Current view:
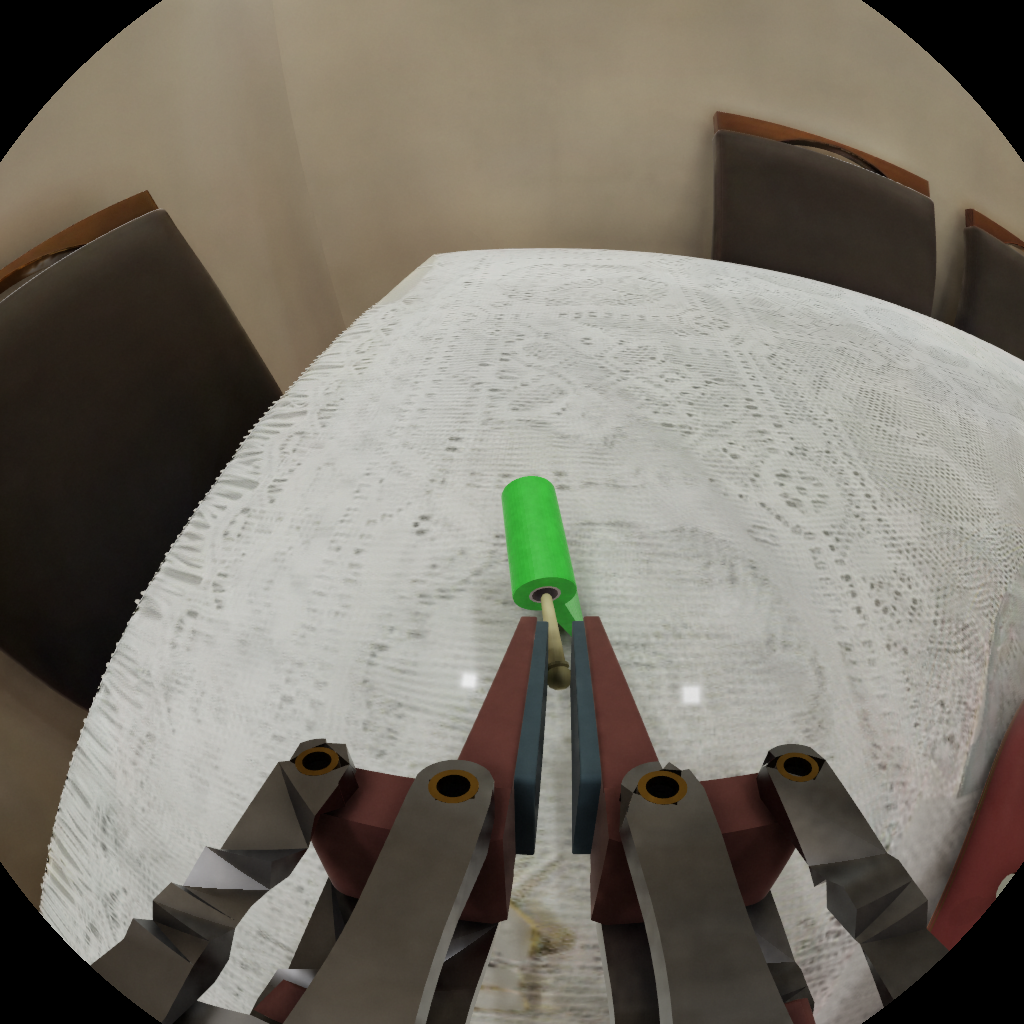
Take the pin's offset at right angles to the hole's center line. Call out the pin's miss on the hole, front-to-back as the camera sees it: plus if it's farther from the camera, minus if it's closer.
-2.5 mm
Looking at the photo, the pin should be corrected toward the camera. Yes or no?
No
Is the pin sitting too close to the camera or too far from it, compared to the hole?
Too close
